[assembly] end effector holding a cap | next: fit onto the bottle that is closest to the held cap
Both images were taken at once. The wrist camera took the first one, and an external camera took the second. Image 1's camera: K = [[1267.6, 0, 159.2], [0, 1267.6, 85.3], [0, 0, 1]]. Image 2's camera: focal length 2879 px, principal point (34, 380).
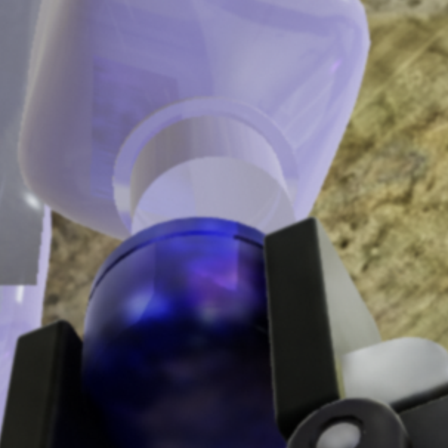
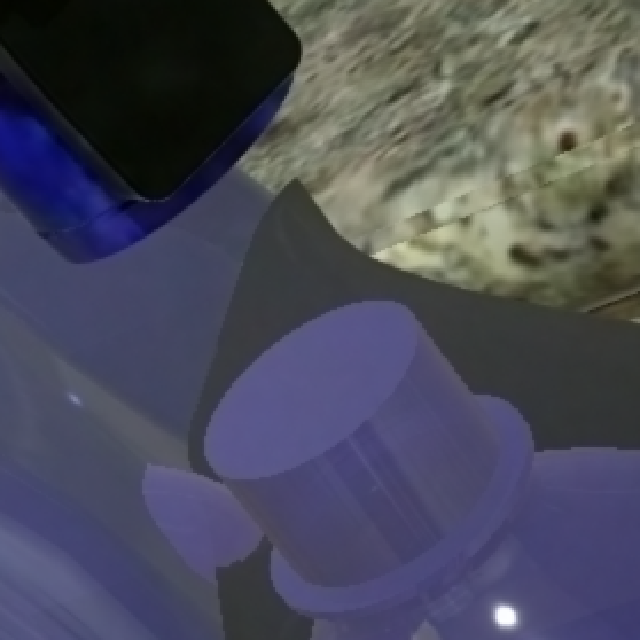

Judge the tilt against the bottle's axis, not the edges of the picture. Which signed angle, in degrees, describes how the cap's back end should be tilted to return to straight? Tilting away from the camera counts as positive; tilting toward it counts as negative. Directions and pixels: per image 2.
-4°

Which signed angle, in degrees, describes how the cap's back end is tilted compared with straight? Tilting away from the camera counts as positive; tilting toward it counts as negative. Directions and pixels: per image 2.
+4°

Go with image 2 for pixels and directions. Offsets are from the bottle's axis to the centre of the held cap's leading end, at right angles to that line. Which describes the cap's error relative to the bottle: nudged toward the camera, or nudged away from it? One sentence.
It's nudged away from the camera.

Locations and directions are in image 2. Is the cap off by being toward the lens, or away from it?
Away from the lens, 3.4 mm.

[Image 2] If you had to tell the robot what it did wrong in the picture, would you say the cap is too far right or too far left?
I'd say it's too far right.

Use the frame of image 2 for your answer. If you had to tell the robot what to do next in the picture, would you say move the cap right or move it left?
I'd say move it left.

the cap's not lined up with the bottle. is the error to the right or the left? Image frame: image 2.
to the right

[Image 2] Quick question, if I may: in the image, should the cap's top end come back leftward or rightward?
It should come back 4° rightward.

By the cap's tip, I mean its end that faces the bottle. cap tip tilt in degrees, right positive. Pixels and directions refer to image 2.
4

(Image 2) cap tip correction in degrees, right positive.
-4
